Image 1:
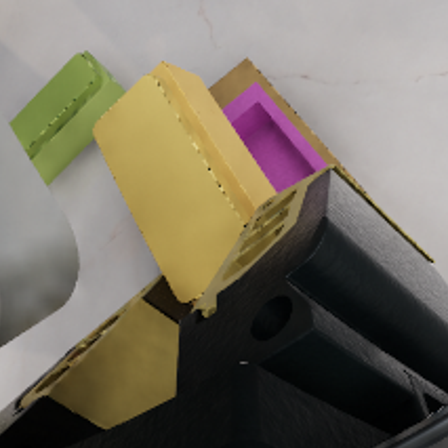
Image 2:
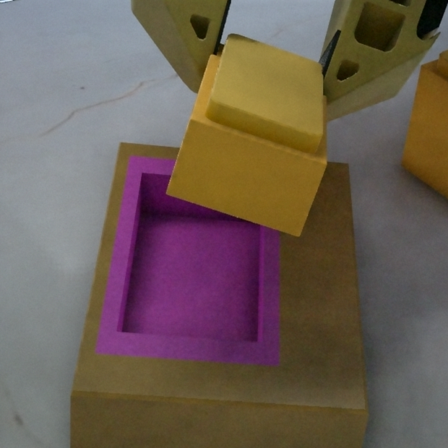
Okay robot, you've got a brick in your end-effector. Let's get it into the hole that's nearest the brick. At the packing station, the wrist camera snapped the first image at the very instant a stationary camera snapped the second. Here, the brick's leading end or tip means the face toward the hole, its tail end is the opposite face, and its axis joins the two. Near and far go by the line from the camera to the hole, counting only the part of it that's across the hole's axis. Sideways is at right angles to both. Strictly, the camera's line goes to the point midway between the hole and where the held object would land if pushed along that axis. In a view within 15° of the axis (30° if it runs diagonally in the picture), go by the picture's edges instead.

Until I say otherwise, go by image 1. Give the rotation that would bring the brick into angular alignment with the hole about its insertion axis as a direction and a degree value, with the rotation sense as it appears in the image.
anticlockwise 5 deg
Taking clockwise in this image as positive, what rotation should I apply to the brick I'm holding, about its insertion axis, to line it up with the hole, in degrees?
-5°
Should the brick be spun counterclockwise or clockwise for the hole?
Counterclockwise
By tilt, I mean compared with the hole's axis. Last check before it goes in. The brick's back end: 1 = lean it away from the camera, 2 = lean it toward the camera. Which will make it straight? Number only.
1
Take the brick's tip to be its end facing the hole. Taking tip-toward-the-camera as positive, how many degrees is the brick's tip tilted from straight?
-8 degrees
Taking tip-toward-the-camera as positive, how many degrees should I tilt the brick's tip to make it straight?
8 degrees
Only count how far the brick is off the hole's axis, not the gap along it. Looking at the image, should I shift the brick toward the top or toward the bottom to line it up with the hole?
Shift it toward the top of the image.
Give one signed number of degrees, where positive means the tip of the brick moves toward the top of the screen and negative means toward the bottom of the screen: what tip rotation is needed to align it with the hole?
-15
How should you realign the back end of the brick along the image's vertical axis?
Tilt it up
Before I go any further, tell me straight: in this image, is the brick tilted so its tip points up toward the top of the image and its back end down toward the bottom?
Yes
